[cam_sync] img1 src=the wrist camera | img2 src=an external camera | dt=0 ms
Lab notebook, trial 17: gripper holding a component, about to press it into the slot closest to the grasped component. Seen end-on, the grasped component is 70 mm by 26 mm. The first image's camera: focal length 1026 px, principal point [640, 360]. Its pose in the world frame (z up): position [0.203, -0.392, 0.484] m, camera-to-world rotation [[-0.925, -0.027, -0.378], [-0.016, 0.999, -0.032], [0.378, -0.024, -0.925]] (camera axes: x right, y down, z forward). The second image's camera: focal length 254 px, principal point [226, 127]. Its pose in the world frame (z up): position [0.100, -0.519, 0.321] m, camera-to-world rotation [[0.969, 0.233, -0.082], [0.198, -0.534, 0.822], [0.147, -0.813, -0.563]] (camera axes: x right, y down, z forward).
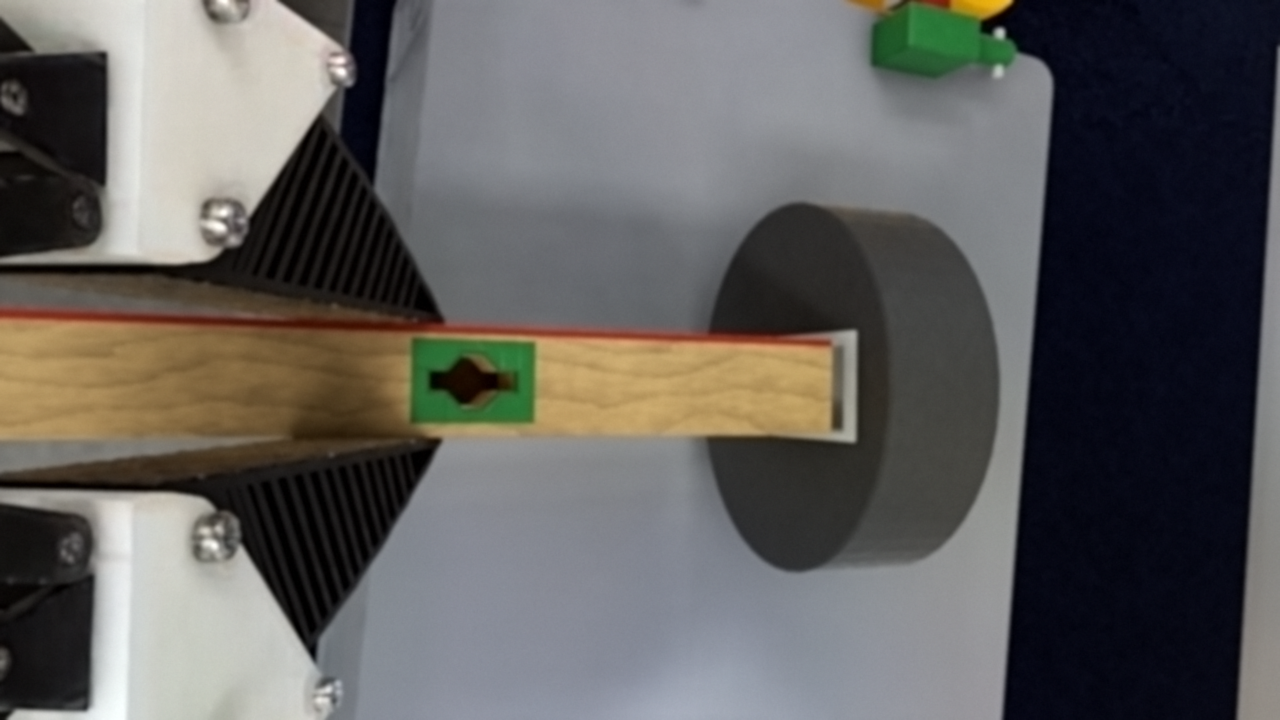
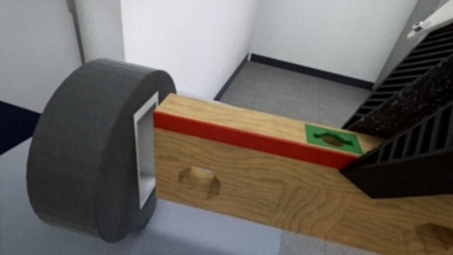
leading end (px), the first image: [767, 385]
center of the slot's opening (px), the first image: [781, 386]
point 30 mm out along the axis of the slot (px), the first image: [695, 384]
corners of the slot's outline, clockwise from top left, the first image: [730, 348], [844, 339], [843, 433], [729, 424]
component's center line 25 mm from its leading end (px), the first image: [693, 384]
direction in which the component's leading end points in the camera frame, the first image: [0.92, 0.02, 0.40]
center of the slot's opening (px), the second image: [148, 154]
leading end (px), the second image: [162, 147]
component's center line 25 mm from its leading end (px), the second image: [198, 156]
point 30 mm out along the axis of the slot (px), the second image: [190, 164]
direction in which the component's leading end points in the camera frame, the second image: [-0.97, -0.21, 0.09]
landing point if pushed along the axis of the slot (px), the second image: [148, 144]
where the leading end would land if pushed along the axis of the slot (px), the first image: [795, 386]
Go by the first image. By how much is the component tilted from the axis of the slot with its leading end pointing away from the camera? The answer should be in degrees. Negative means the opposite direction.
1.2
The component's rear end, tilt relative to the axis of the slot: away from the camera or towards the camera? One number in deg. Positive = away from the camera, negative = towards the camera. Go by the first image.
-1.2
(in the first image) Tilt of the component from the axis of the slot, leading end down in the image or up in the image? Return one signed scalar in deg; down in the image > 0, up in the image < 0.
-0.2
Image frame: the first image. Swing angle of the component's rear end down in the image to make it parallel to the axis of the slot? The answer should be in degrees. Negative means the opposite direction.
-0.2
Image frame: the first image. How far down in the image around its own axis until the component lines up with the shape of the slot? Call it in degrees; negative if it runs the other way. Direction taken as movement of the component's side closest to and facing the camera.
-0.8
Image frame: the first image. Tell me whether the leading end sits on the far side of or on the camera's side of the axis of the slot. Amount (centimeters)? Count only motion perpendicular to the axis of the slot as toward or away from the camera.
0.88 cm to the camera's side
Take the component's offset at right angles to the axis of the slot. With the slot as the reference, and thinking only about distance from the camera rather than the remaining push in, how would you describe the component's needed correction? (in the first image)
Further from the camera
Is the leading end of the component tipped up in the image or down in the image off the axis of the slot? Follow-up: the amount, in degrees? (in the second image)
1.0° down
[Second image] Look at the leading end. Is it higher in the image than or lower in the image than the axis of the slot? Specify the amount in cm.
0.63 cm higher
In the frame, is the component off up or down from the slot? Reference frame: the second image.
up
